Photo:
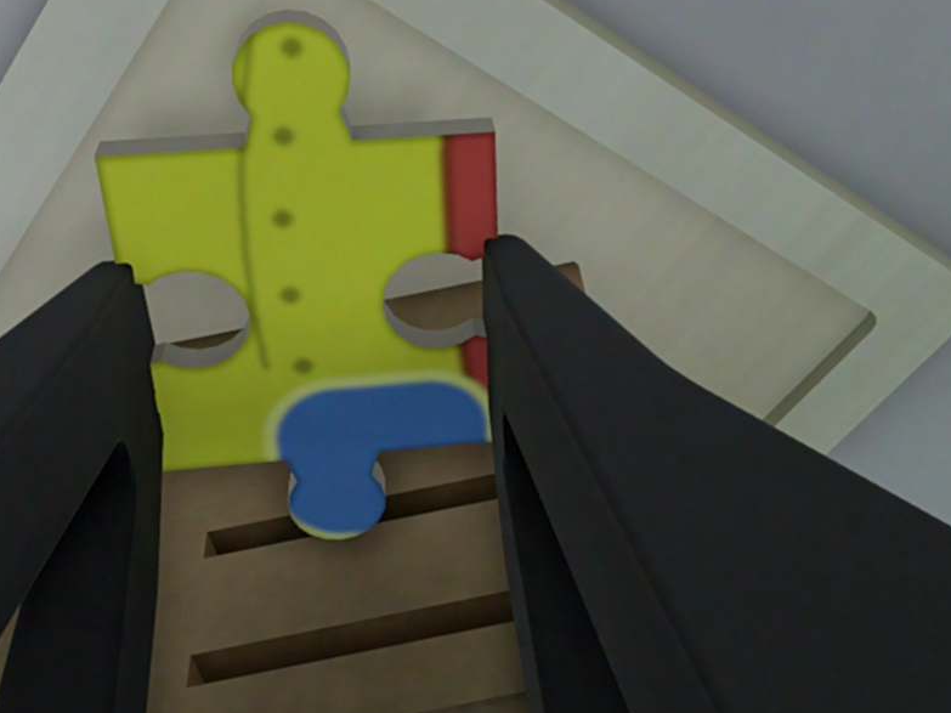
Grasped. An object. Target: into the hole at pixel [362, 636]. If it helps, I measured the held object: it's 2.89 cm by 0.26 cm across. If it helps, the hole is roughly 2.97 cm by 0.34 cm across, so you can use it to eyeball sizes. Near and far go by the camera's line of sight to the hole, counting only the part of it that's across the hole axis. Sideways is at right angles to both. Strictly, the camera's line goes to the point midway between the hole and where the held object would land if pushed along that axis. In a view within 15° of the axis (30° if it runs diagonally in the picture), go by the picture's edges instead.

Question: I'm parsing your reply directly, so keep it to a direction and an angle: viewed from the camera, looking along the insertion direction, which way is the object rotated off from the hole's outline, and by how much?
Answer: counterclockwise 2°
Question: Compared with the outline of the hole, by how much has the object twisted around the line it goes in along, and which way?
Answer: Anticlockwise, 2°.
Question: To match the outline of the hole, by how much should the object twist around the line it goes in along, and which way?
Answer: Clockwise, 2°.
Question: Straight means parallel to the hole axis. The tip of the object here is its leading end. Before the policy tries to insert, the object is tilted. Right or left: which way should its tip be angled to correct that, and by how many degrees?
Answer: Right, 10 degrees
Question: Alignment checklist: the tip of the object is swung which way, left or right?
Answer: left
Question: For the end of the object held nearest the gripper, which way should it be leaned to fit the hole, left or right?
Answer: left
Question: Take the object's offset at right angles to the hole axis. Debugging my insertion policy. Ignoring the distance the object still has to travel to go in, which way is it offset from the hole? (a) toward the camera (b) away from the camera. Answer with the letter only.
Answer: b
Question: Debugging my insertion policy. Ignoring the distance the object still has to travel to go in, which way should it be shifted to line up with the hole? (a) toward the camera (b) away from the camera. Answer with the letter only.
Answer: a
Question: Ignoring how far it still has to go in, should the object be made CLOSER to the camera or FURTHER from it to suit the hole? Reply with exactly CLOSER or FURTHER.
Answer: CLOSER
